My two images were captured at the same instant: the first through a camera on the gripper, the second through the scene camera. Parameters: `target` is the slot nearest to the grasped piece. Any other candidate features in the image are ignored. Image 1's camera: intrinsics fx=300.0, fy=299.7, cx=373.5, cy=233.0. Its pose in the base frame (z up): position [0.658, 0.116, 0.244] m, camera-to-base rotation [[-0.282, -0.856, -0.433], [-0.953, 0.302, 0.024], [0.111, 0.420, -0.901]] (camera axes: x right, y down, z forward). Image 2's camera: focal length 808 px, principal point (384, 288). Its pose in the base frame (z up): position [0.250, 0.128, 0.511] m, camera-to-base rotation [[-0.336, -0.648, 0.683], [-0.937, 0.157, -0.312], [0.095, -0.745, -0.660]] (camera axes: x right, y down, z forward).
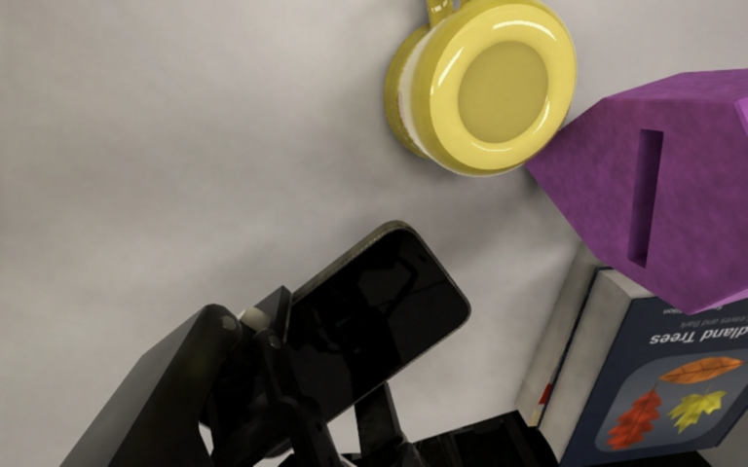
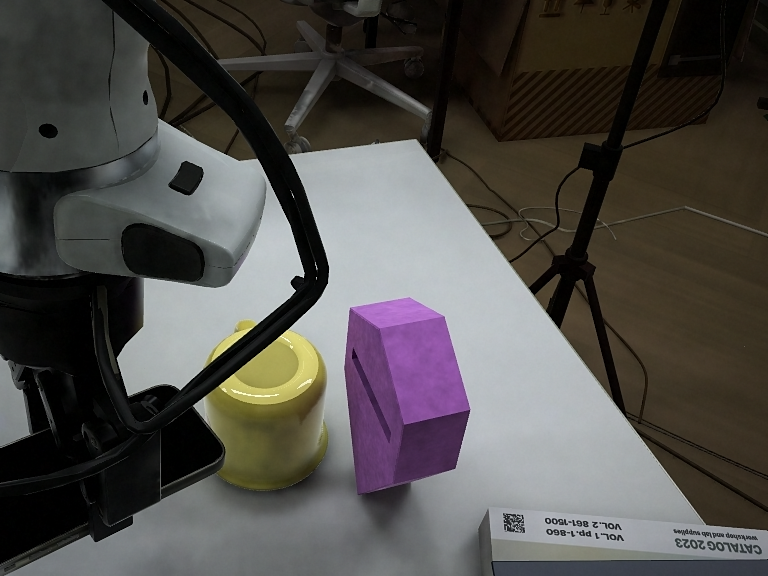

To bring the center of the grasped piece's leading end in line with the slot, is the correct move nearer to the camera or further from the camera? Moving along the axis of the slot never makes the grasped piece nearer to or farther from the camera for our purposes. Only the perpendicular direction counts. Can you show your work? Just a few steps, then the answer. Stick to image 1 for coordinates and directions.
Image 1: leading end at (442, 265), slot at (643, 204)
Image 2: leading end at (201, 420), slot at (370, 393)
Let g be the gap along the axis, d the offset away from image 1's camera, and s the offset downward in image 1
s ≈ -0.6 mm
In image 1 it looks 79.8 mm out along the axis: 0.77 g + 0.64 d = 79.8
In image 2 it looks -4.9 mm across the axis (down is positive): 0.96 d + 0.28 s = -4.9
Solving: g = 107.7 mm, d = -4.9 mm
Final answer: further
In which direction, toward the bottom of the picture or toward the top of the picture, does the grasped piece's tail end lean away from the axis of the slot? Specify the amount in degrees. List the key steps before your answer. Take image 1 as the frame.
Leading end at (442, 265)
50 mm back along its center line: (364, 323)
If it were straight, that would be at (347, 295)
The difference has a component of 32.8 px toward the bottom of the picture
At about 2.0 px/mm, that's 32.8 / 2.0 = 16.4 mm
Its tail end leans asin(16.4 / 50) = 19° that way, so its leading end points toward the top of the picture
Final answer: 19° down
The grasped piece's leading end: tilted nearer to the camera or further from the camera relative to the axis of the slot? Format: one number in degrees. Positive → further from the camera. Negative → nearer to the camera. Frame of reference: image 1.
-7
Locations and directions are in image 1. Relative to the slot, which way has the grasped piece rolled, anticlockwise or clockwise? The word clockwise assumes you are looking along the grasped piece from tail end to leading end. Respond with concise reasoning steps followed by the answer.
Across its leading end, its midline runs from (409, 222) to (469, 302)
Matched to the slot, that would run from (410, 223) to (469, 301)
So it's rolled about 2° anticlockwise
Final answer: anticlockwise
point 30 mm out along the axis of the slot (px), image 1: (586, 221)
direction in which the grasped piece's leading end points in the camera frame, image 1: [0.79, -0.61, -0.08]
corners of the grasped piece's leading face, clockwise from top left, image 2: (176, 384), (227, 448), (227, 458), (176, 395)
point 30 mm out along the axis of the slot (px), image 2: (325, 402)
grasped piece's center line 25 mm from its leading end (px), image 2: (163, 437)
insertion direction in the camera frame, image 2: [0.94, -0.16, 0.31]
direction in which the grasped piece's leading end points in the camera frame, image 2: [0.76, -0.29, 0.58]
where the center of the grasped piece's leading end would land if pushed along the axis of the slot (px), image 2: (369, 385)
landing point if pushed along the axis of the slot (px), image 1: (650, 200)
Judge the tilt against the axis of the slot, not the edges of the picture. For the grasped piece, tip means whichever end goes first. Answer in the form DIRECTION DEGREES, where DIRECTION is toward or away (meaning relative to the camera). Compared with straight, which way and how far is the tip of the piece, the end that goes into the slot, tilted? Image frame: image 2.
away 17
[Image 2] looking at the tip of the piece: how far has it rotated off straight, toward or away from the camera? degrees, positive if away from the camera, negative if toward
+17°
